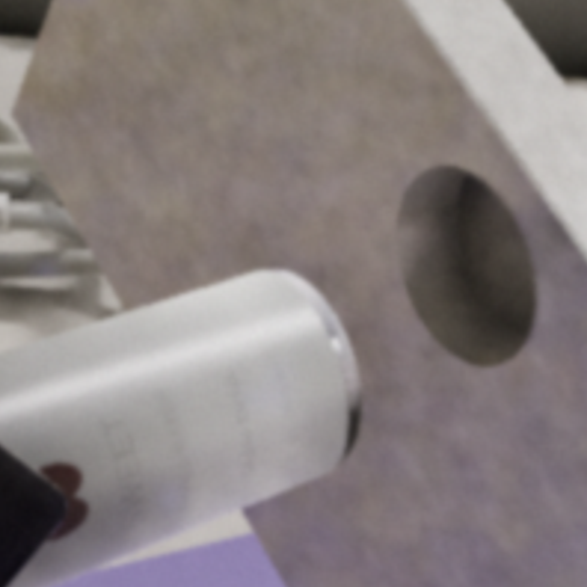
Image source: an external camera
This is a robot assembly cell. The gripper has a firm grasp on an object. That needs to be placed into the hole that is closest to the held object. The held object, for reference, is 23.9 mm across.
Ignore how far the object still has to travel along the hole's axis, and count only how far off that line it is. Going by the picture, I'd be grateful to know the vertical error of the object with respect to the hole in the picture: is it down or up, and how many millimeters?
Down, 5 mm

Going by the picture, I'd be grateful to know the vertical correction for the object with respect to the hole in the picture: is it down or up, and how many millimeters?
Up, 5 mm

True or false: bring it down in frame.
False

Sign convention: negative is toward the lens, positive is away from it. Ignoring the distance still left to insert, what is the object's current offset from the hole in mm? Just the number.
5

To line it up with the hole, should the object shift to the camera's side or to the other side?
the camera's side

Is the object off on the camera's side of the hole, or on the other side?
the other side

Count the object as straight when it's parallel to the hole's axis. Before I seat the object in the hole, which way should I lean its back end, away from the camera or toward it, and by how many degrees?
Toward the camera, by 4 degrees.

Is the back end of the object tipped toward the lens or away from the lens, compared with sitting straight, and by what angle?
Away from the lens, 4°

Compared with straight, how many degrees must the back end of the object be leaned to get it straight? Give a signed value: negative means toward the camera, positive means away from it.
-4°
